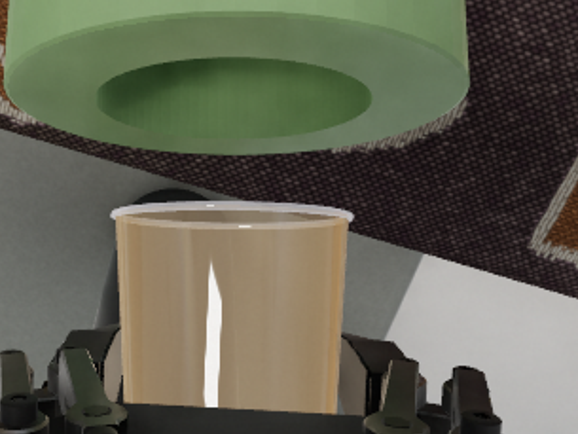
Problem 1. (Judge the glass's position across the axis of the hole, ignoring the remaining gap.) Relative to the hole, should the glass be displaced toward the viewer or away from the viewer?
Toward the viewer

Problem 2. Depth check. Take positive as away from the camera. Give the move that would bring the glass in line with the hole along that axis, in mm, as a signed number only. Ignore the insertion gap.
-24

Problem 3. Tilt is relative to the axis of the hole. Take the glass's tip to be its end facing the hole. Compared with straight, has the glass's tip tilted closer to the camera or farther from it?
Closer to the camera.

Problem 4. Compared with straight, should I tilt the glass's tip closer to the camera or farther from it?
Farther from the camera.

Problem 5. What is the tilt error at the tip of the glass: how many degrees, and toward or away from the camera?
3° toward the camera
